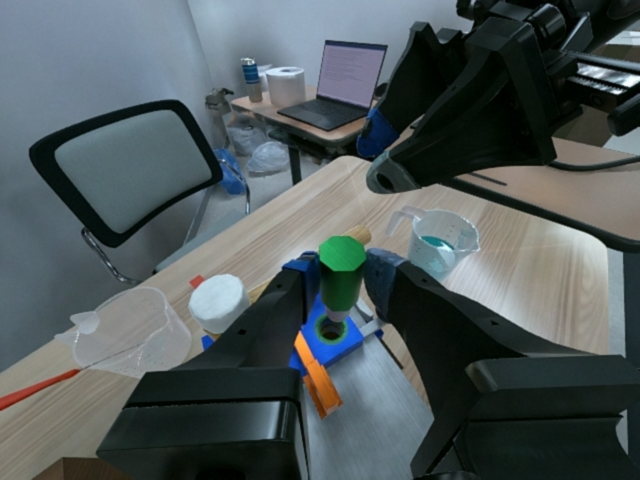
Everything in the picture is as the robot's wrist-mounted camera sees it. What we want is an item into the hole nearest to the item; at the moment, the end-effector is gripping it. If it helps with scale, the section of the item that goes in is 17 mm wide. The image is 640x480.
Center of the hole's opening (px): (331, 327)
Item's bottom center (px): (337, 312)
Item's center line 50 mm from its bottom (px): (340, 268)
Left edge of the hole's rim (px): (318, 326)
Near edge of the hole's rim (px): (330, 340)
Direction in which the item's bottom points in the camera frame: [0.02, 0.68, 0.73]
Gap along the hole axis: 33.1 mm
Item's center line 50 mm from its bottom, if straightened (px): (339, 267)
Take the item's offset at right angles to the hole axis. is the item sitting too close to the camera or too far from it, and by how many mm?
too close to the camera, 3.2 mm
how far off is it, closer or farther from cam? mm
closer, 3.2 mm
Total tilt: 1 degree
